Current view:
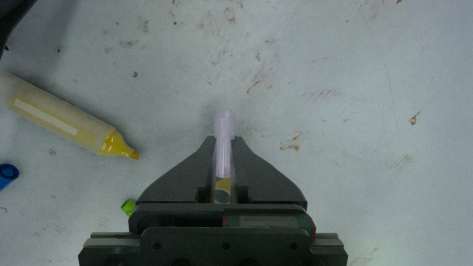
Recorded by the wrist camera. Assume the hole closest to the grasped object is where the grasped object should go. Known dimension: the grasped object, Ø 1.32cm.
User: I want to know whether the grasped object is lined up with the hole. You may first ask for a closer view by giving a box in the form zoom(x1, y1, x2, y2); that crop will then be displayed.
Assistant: zoom(180, 120, 310, 250)
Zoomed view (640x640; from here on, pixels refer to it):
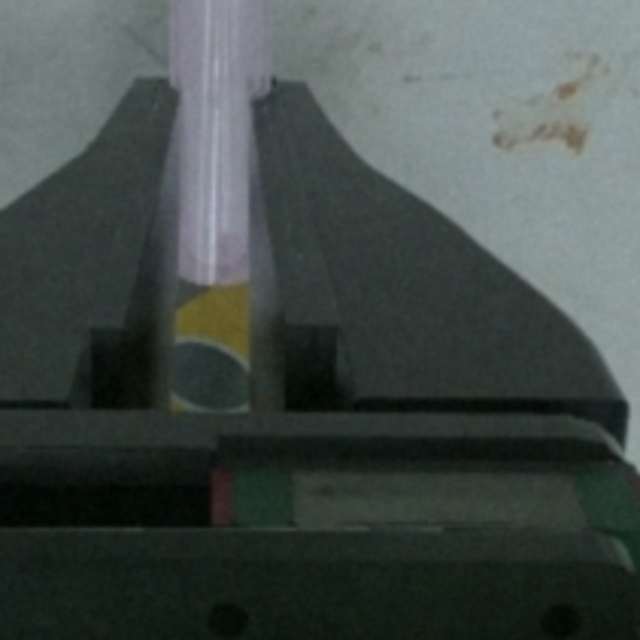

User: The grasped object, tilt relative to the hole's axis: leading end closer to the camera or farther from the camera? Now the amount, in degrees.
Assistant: 5° farther

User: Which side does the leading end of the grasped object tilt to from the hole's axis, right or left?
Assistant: Right

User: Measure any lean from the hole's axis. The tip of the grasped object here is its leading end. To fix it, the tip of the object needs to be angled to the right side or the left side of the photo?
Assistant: It needs to be angled to the left side.

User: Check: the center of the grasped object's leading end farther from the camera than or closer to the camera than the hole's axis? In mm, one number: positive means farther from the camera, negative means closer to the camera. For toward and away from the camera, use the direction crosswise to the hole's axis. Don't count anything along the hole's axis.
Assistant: -2.6

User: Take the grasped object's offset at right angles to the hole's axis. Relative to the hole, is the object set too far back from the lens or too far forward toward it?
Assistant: Too far forward toward the lens, 2.6 mm.
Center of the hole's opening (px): (205, 375)
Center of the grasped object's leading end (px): (218, 257)
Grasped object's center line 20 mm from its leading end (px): (219, 121)
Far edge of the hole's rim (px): (215, 347)
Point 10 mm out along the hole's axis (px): (228, 317)
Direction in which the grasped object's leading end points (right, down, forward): [-0.03, 0.90, 0.44]

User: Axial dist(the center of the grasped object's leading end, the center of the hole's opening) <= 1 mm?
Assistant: No
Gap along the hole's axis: 19.7 mm
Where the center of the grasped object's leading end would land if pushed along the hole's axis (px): (172, 374)
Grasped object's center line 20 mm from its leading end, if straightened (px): (268, 127)
